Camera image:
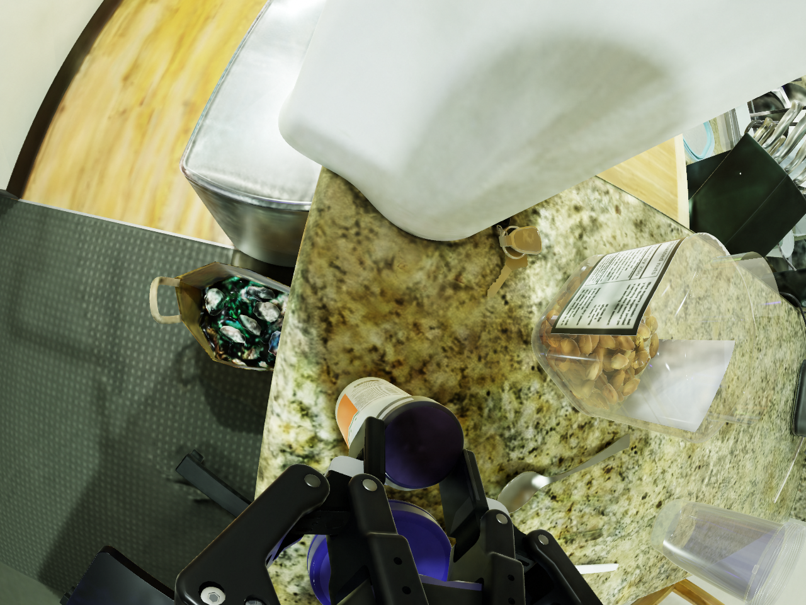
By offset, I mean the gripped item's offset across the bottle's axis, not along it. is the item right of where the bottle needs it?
no
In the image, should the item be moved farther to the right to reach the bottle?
Yes
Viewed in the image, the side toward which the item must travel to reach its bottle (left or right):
Right
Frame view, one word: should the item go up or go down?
down
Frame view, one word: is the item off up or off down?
up
